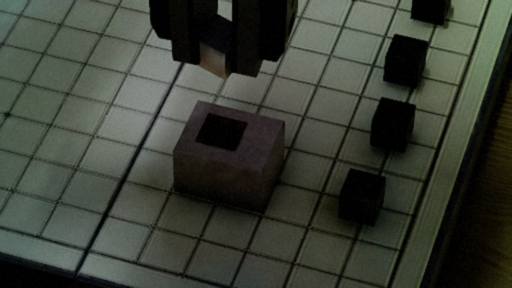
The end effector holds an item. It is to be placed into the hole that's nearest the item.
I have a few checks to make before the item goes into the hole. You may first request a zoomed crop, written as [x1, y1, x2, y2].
[180, 20, 350, 190]
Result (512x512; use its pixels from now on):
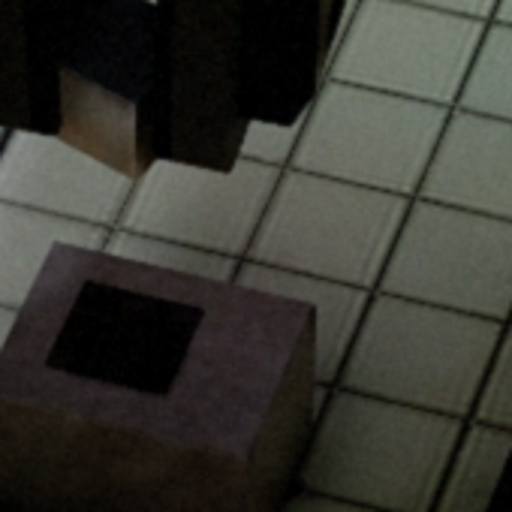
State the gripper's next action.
Tilt the item's back end 5° away from the camera, pivoting on its leading end. Turn it 17° counterclockwise, as seen from its back end. Then push it straight in.
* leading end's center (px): x=121, y=118
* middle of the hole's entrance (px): x=125, y=337
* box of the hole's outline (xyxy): [43, 279, 205, 396]
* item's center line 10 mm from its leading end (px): x=120, y=45
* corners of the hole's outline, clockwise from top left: x=85, y=279, x=205, y=309, x=165, y=396, x=43, y=366
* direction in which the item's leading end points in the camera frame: [-0.01, 0.62, 0.79]
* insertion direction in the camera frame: [-0.01, 0.69, 0.73]
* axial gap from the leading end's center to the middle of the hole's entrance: 29.1 mm
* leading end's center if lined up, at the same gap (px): x=124, y=116
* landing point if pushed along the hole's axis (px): x=122, y=339
